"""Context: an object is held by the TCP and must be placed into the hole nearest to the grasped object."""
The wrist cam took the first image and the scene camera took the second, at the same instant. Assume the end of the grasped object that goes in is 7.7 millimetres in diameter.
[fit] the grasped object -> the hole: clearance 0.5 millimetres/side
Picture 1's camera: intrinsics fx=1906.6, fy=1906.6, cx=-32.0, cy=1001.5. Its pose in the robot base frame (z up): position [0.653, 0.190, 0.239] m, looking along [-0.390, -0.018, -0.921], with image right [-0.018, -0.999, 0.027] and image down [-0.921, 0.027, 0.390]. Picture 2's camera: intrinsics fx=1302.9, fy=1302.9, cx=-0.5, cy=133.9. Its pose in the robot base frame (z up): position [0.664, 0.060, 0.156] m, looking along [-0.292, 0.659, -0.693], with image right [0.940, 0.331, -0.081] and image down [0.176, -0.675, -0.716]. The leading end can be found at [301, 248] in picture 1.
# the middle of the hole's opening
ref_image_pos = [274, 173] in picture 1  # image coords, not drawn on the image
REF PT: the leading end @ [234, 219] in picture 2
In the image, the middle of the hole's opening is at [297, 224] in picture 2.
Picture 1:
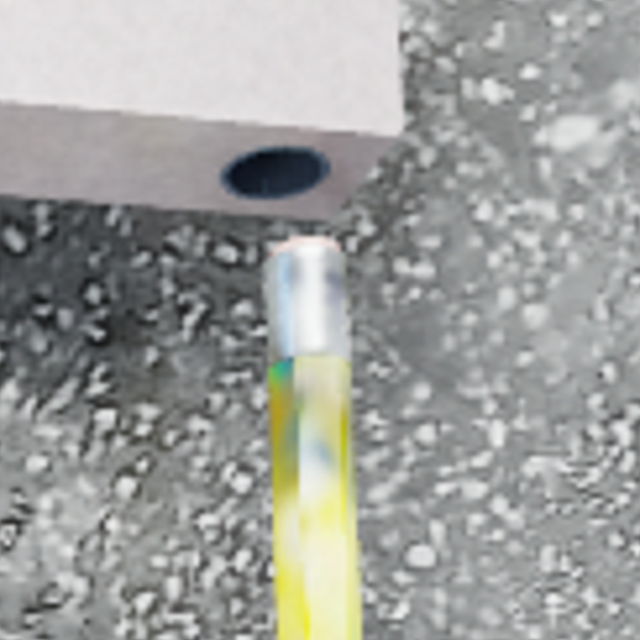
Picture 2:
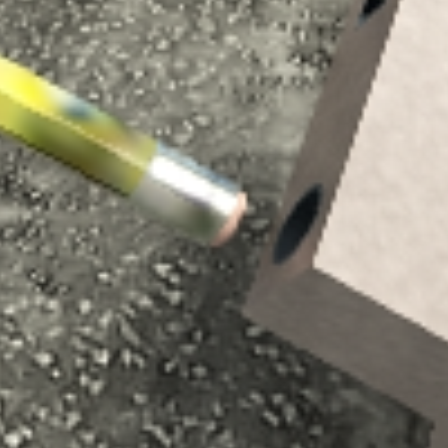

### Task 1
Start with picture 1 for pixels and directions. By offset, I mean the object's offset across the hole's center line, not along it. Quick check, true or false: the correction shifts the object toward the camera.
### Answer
True
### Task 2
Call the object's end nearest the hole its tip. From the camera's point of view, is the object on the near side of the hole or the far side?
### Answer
The far side.
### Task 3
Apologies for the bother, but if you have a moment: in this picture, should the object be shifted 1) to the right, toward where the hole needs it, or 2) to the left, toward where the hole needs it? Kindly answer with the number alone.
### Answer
2
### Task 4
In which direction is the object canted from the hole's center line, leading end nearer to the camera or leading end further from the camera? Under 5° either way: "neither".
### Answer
neither
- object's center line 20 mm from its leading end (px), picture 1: [308, 460]
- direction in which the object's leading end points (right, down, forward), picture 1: [-0.02, -1.00, 0.05]
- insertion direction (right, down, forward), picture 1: [-0.03, -1.00, 0.07]
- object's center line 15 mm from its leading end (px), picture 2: [112, 153]
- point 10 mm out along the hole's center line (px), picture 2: [217, 180]
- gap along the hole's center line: 6.4 mm
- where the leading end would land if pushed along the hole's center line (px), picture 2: [286, 247]
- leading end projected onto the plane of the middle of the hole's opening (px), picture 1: [298, 181]
